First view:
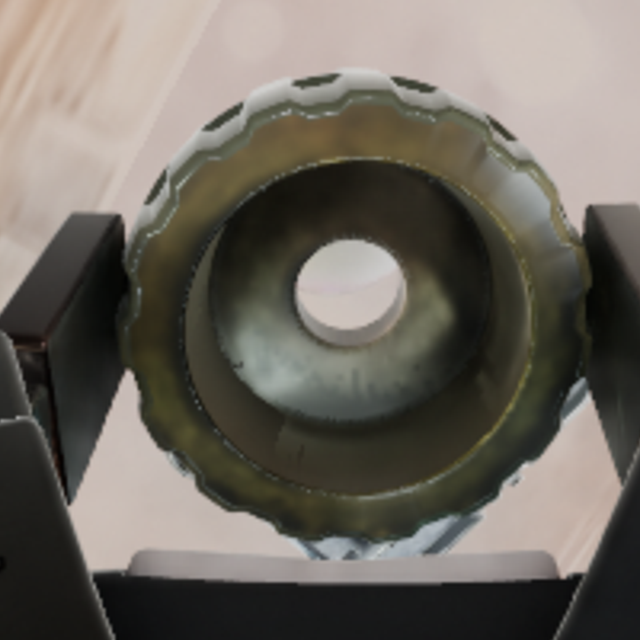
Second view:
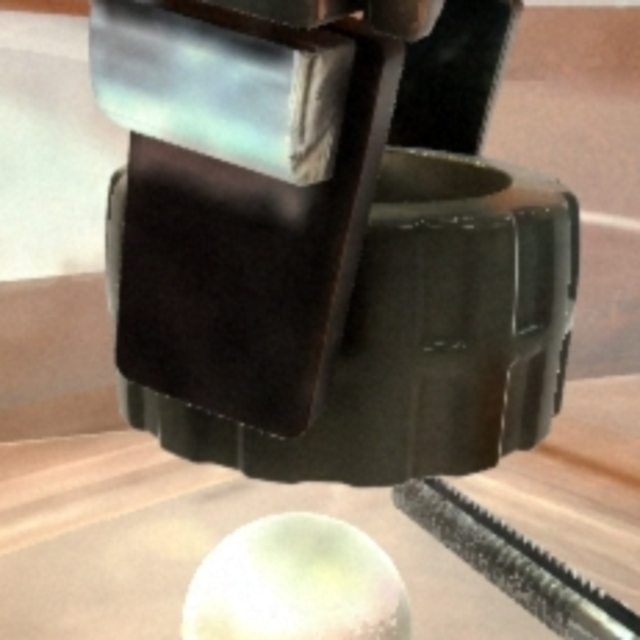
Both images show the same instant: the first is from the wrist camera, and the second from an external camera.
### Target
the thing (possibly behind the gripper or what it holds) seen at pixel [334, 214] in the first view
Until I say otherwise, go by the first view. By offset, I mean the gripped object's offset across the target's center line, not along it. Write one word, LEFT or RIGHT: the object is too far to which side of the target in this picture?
RIGHT
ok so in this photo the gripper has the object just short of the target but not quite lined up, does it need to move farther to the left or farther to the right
farther to the left
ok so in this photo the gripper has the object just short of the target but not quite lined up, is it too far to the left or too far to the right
too far to the right
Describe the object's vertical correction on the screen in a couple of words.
Move it up
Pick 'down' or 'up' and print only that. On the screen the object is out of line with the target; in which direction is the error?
down
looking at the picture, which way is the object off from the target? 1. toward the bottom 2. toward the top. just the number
1
